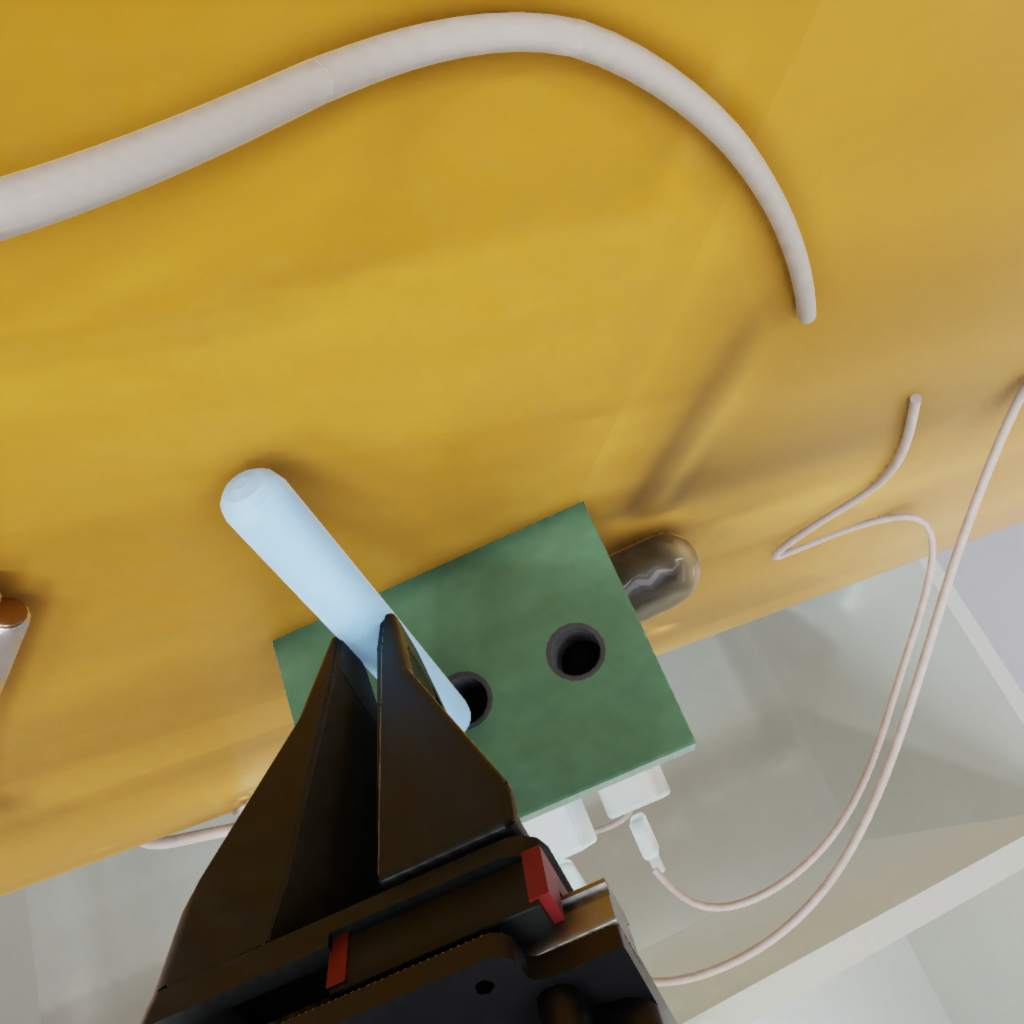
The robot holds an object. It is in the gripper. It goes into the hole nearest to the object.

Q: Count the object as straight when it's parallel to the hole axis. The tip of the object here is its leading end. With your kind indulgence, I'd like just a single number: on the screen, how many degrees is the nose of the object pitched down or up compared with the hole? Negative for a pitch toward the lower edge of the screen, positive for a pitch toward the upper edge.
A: -17°
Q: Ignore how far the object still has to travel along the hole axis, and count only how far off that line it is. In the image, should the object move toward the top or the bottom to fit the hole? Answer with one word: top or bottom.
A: top
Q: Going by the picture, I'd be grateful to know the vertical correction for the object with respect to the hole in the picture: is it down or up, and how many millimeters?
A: Up, 6.8 mm
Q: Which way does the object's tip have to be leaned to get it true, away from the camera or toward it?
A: Away
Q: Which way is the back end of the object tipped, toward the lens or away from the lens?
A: Away from the lens
